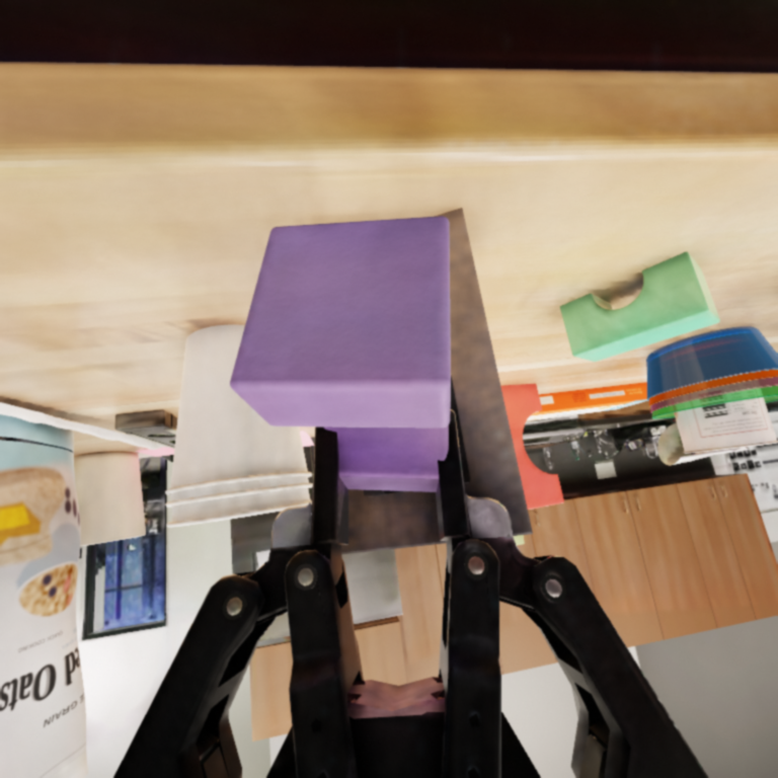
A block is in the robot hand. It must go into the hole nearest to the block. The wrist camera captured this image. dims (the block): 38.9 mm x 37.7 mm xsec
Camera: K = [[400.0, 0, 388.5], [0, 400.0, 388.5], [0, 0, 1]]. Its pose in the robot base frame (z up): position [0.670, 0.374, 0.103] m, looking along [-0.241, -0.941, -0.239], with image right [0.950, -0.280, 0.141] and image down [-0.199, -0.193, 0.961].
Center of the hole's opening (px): (407, 434)
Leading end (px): (394, 435)
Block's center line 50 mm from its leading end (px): (369, 362)
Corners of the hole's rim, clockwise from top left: (351, 391), (450, 370), (471, 482), (364, 498)
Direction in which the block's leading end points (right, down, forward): [0.13, 0.45, 0.88]
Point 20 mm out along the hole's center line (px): (392, 428)
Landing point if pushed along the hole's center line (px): (400, 437)
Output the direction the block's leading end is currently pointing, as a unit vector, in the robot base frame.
[-0.18, -0.95, 0.24]
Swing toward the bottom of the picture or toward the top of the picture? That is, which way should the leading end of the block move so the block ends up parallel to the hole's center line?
Up
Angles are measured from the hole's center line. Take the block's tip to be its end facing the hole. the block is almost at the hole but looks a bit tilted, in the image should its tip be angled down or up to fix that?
its tip should be angled up.
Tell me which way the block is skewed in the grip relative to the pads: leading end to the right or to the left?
Right
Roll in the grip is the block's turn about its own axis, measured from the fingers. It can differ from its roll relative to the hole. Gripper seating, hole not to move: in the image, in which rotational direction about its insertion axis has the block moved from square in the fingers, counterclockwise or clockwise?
Clockwise
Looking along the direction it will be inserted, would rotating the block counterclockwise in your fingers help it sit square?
Yes
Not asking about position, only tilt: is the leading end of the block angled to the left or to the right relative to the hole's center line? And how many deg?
Left, 8.3 deg
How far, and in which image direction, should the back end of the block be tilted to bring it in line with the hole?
8.3° to the left
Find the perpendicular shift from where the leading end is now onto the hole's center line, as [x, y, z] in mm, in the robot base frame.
[2.9, 0.0, -0.7]
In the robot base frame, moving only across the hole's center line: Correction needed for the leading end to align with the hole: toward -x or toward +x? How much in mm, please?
+x, 2.9 mm
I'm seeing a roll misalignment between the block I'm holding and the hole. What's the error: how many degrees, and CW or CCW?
8.7° CW
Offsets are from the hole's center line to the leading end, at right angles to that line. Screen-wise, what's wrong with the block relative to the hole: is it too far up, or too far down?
It's too far down on the screen.
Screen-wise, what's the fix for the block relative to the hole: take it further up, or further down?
Take it further up on the screen.
